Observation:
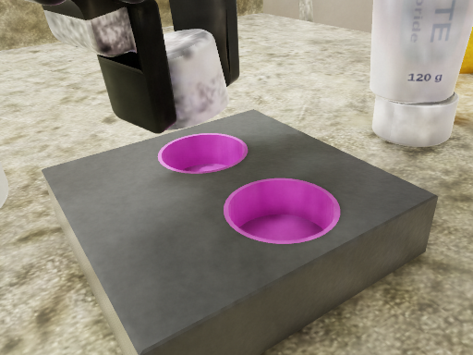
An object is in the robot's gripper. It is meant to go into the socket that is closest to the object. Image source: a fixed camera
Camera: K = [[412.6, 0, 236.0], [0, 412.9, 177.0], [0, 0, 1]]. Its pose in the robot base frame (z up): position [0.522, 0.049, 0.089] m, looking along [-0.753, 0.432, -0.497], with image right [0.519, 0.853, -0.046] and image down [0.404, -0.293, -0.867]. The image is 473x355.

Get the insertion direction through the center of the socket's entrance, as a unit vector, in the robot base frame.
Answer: [0.00, 0.00, -1.00]
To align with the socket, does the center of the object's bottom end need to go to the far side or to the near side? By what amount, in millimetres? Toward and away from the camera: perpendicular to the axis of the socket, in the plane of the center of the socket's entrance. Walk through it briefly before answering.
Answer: Bottom at [187, 108], socket at [203, 151]
Gap along the axis ≈ 20.0 mm
Pushed straight in, it lands at [193, 162]
Its miss has a component of 9.6 px to the near side
Scale that way ≈ 1.23 px/mm
Offset = 9.6 / 1.23 = 7.8 mm
Answer: Far side, 7.8 mm
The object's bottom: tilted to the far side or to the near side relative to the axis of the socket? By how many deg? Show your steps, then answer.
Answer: Bottom at [187, 108]
20 mm back along its center line: [168, 49]
If it were straight, that would be at [180, 46]
The difference has a component of 0.6 px to the near side
At about 0.71 px/mm, that's 0.6 / 0.71 = 0.8 mm
Its back end leans asin(0.8 / 20) = 2° that way, so its bottom points to the far side
Answer: Far side, 2°
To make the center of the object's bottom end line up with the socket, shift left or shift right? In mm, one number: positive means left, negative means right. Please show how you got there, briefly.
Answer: Bottom at [187, 108], socket at [203, 151]
Gap along the axis ≈ 20.0 mm
Pushed straight in, it lands at [193, 162]
Its miss has a component of 10.7 px left
Scale that way ≈ 2.76 px/mm
Offset = 10.7 / 2.76 = 3.9 mm
Answer: -3.9
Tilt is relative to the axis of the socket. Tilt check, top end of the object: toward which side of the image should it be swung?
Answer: Right
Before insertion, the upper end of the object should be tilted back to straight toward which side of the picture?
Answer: Right
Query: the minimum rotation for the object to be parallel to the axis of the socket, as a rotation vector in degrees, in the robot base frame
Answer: [-11, 2, 0]
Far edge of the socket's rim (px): [200, 134]
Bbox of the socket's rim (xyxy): [161, 134, 244, 171]
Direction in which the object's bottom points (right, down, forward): [0.22, 0.81, 0.54]
